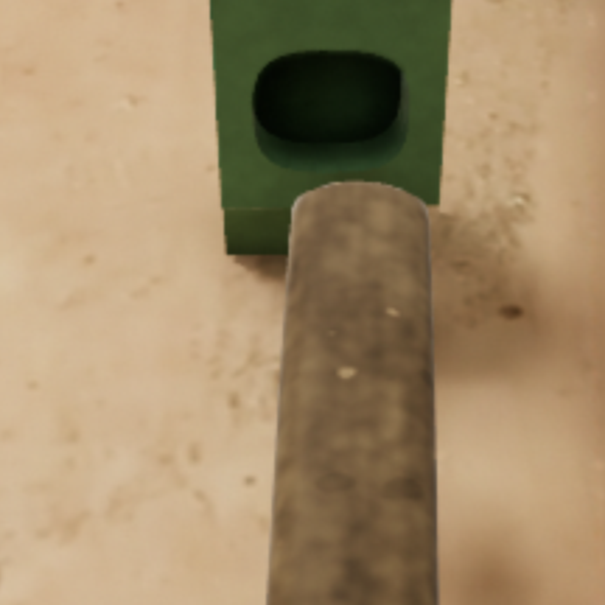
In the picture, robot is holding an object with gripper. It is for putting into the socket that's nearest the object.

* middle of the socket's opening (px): (331, 113)
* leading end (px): (360, 211)
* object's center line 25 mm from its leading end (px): (358, 321)
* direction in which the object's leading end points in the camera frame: [0.00, -0.87, 0.49]
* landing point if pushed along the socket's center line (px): (344, 130)
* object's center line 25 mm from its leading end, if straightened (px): (374, 282)
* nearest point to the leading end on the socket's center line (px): (345, 192)

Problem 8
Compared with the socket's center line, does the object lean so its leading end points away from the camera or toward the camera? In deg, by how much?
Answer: 18 deg toward

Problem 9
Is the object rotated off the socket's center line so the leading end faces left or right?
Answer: right

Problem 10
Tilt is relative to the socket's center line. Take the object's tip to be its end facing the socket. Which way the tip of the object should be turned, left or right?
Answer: It should be turned to the left.

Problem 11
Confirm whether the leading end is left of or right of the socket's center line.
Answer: right

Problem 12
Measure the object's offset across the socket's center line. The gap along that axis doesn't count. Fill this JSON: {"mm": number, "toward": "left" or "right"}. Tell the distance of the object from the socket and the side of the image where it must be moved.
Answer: {"mm": 1.9, "toward": "left"}

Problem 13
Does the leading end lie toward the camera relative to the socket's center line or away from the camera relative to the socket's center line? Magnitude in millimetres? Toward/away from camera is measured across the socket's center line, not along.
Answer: 3.9 mm away
